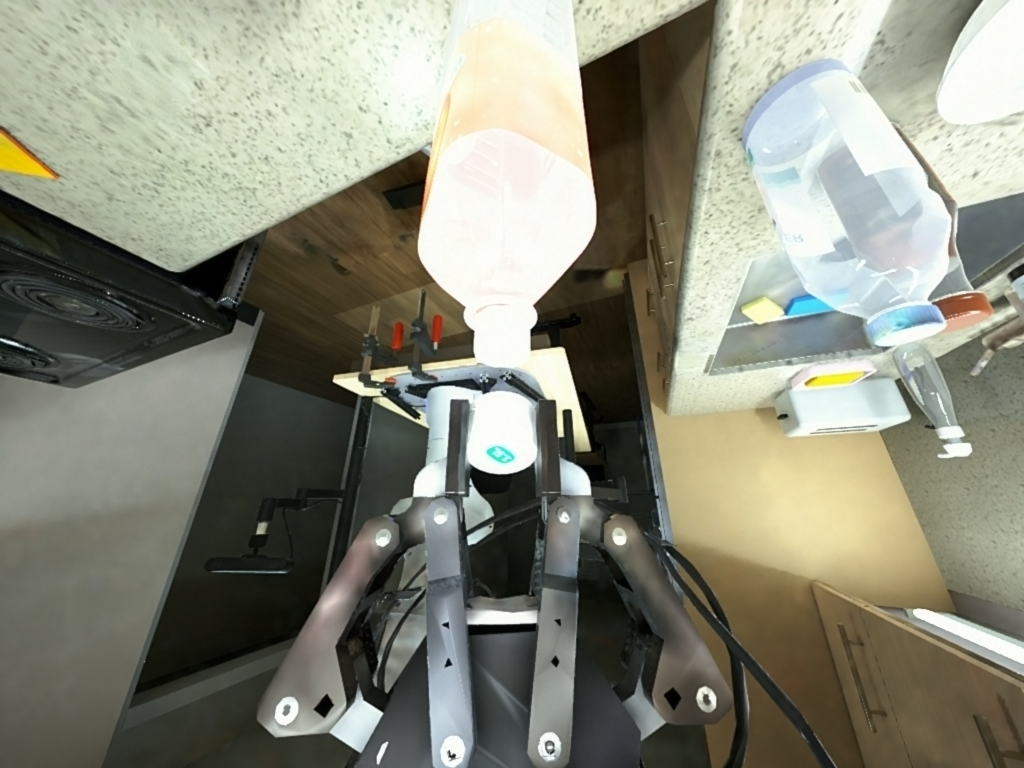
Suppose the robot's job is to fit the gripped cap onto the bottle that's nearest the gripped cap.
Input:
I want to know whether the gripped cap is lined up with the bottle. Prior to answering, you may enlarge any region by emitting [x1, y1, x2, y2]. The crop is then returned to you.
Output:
[420, 310, 590, 480]
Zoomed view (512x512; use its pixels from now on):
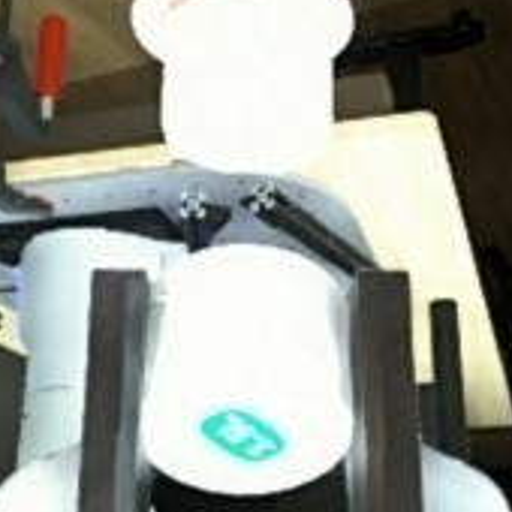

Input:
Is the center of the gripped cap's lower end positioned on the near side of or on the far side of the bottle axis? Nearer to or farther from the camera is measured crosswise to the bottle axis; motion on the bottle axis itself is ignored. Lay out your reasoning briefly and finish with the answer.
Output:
Leading end at [245, 318], bottle at [248, 136]
Gap along the axis ≈ 23.0 mm
Pushed straight on, it lands at [247, 179]
Its miss has a component of 42.4 px to the far side
Scale that way ≈ 2.8 px/mm
Offset = 42.4 / 2.8 = 15.1 mm
Final answer: far side

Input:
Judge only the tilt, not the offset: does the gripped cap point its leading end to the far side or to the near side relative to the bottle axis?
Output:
far side

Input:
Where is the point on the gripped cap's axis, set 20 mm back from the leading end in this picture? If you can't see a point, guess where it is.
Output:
[244, 427]

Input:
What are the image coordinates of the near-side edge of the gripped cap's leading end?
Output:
[246, 241]

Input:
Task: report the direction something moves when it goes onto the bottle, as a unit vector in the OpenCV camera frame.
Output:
[0.00, -0.93, 0.37]
